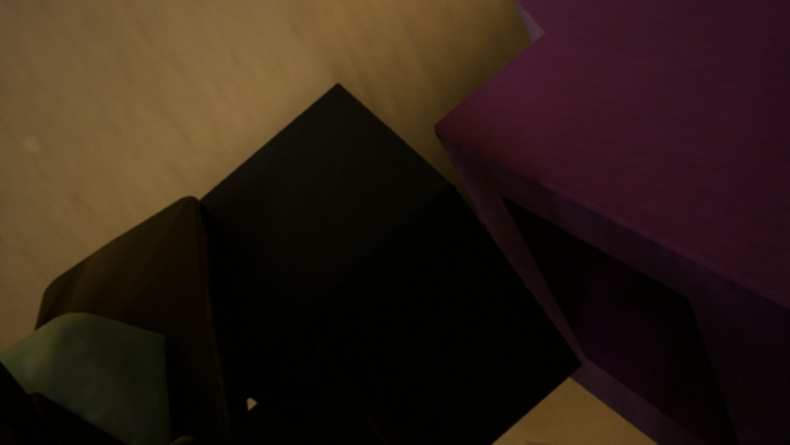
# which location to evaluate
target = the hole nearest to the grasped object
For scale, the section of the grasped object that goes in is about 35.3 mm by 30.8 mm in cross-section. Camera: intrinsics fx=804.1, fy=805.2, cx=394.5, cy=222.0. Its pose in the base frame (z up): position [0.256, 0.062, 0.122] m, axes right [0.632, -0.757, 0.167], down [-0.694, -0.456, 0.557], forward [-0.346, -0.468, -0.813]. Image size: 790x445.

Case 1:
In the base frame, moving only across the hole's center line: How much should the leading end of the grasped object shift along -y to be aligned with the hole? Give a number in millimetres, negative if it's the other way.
22.4

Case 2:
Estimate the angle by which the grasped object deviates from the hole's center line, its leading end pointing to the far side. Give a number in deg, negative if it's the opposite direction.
-9

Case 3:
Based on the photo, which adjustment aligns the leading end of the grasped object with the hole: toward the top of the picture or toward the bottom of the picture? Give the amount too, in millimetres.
down, 23.9 mm

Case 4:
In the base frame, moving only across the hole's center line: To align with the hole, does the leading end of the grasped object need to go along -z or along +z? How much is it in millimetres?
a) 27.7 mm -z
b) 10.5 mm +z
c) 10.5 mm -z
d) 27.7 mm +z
b

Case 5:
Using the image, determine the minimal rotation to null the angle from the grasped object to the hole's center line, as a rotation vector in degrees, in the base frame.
[1, 7, -5]

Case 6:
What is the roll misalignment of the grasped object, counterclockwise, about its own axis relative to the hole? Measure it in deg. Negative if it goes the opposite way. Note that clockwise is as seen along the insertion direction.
-1

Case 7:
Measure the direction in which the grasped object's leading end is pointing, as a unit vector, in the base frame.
[0.92, -0.29, -0.27]
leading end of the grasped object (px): [461, 221]
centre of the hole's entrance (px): [623, 332]
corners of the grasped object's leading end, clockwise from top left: [338, 81], [456, 180], [588, 364], [465, 247]
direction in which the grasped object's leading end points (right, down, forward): [0.75, -0.66, 0.03]
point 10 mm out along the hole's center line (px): [569, 384]
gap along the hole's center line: 7.8 mm
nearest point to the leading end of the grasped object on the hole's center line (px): [581, 373]
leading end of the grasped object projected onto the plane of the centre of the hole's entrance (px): [507, 182]
